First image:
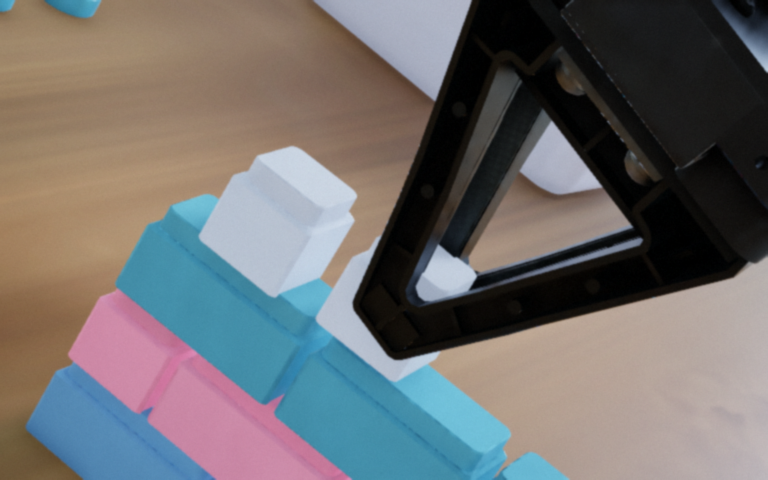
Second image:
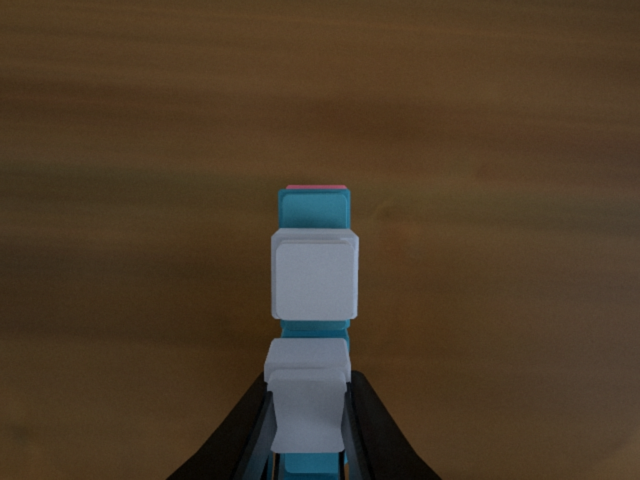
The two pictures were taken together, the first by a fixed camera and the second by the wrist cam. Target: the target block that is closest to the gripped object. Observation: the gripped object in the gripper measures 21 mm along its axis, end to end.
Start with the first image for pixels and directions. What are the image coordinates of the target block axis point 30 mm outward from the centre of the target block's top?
(501, 262)
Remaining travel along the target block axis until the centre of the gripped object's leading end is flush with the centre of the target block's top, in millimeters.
2 mm
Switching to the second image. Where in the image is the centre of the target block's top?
(314, 412)
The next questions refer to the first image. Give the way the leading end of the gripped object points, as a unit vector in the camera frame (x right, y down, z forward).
[-0.48, 0.78, 0.40]
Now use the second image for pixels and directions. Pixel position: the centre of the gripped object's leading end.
(309, 373)
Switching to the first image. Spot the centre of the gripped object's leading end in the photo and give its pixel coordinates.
(375, 340)
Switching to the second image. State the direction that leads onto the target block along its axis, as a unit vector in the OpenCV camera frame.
[-0.01, -0.11, 0.99]
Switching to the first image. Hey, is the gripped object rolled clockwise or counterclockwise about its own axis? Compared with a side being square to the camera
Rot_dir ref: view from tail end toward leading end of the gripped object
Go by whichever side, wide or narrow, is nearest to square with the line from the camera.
Clockwise
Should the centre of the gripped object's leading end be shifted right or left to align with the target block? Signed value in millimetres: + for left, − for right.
-12
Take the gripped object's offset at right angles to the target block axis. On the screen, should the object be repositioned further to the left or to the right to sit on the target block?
It should be repositioned further to the right.
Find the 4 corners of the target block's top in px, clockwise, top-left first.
(328, 334), (368, 316), (516, 432), (480, 456)
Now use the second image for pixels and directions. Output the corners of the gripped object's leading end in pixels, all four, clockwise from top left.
(271, 337), (346, 337), (345, 407), (273, 408)
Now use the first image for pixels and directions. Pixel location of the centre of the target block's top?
(423, 384)
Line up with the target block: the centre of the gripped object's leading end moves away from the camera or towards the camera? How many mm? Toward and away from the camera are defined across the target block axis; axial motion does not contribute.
2 mm towards
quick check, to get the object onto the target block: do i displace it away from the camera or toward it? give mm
toward the camera, 2 mm
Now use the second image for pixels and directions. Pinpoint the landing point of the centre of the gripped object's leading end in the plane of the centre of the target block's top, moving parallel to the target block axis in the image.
(309, 370)
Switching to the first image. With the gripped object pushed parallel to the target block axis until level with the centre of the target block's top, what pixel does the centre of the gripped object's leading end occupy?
(371, 347)
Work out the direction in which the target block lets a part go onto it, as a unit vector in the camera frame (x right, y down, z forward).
[-0.48, 0.79, 0.39]
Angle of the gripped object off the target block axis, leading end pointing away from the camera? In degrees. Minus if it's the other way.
1
